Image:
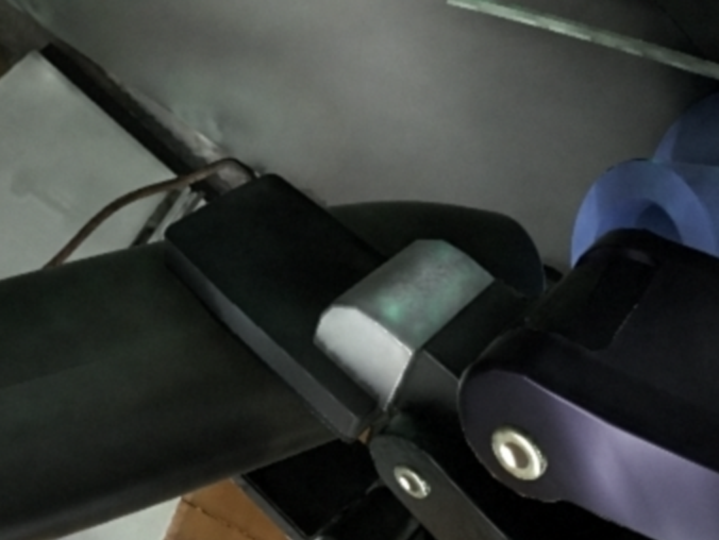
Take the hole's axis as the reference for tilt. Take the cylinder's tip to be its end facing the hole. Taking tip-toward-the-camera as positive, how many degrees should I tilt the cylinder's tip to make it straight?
7.6 degrees
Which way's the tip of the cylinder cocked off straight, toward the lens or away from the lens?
Away
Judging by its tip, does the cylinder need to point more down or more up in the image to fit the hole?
down
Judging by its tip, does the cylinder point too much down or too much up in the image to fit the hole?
up
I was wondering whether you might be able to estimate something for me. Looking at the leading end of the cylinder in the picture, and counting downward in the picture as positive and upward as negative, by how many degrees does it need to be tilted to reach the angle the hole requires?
+9.0°
